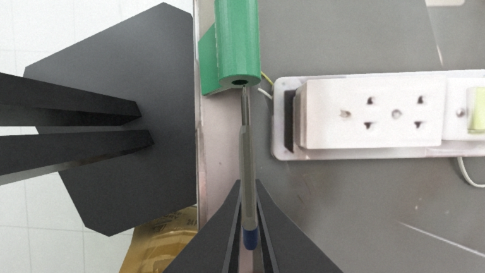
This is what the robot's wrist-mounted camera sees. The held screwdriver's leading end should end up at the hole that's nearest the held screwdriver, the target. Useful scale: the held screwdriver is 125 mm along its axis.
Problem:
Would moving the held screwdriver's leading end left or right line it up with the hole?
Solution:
Left

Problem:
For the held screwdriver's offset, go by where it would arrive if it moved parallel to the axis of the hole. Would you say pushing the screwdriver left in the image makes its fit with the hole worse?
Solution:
No

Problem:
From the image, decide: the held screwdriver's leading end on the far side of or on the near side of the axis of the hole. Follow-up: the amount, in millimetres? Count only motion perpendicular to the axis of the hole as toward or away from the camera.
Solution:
Can't tell exactly from this view: probably between 7.0 mm to the near side and 4.0 mm to the far side. I'd look again from closer, or from another side.
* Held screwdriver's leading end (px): (243, 83)
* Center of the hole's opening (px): (239, 82)
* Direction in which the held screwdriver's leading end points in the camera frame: [-0.04, -1.00, -0.08]
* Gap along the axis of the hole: 2.1 mm
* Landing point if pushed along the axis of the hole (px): (243, 80)
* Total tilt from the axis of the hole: 1 degree
